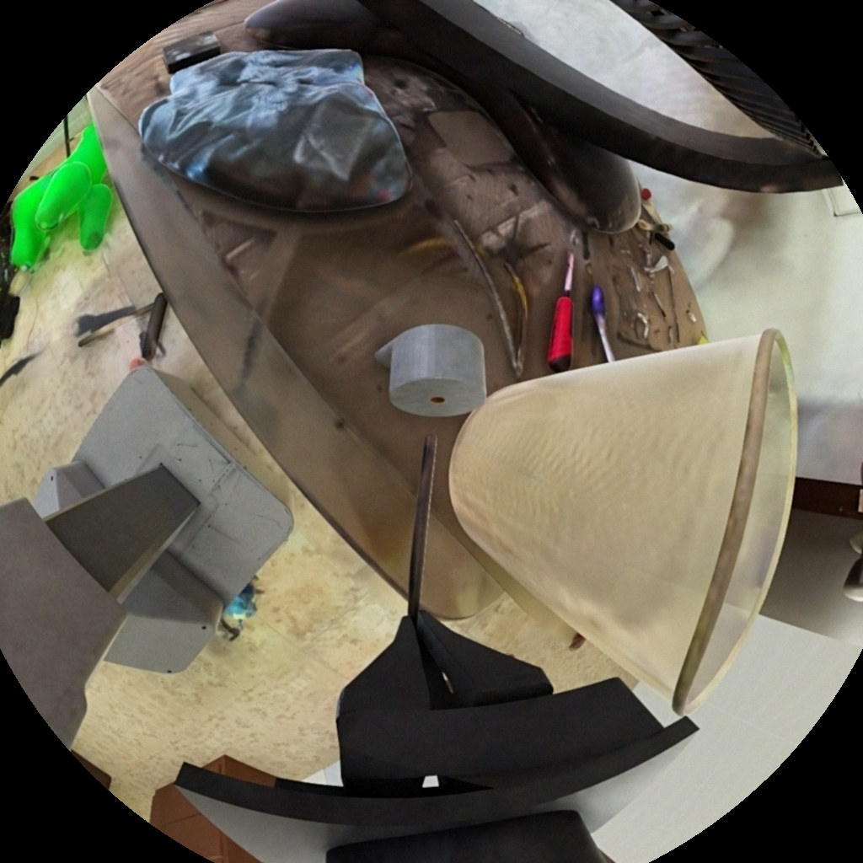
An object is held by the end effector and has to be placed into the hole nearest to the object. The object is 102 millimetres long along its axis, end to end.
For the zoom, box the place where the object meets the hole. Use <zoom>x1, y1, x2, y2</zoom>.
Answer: <zoom>360, 360, 520, 520</zoom>
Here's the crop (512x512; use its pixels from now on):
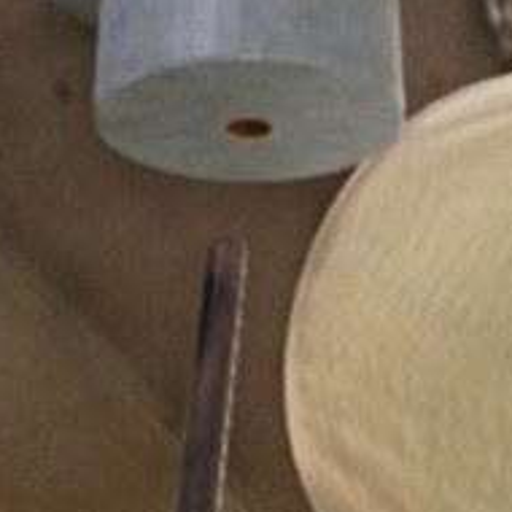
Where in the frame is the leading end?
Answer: [228, 233]
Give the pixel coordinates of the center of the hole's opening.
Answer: [248, 128]
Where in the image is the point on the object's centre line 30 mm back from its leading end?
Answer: [206, 467]
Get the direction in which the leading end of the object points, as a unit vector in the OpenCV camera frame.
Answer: [0.09, -0.99, 0.06]
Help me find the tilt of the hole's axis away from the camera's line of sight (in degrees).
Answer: 67°
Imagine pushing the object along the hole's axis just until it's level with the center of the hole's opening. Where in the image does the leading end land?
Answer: [229, 123]
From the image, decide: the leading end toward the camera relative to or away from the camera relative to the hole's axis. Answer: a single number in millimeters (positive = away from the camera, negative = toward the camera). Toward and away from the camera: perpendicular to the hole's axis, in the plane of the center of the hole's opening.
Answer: -1.7
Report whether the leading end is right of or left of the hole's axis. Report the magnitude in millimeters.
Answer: Left, 2.5 mm
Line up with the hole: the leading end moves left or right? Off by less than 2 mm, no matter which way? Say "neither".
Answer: Right
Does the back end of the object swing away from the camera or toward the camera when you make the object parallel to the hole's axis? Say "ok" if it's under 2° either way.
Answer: Toward
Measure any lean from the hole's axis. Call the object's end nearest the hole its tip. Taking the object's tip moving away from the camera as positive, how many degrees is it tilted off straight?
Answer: -14°
